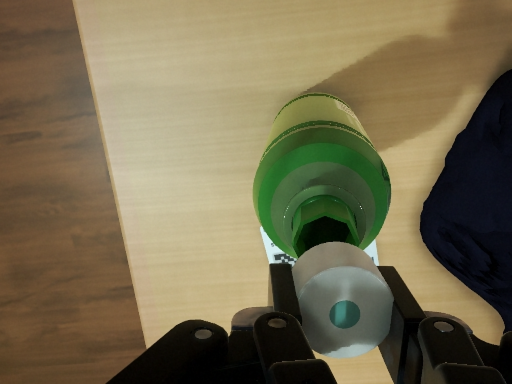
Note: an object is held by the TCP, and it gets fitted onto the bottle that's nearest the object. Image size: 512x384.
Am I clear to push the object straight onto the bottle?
Not yet. Tilt the object's rear end 6.5 deg left, pivoting on its leading end. Move the object 1.2 mm left and 5.1 mm toward the camera. Then slide it straight on.
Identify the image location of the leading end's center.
(333, 283)
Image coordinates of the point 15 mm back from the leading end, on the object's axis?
(341, 305)
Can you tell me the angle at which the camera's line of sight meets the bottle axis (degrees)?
23.5
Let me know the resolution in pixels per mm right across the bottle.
2.8
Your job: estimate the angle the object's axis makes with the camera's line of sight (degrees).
27.0
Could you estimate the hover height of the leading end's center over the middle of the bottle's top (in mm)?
21.2
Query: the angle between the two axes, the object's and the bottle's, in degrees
6.7
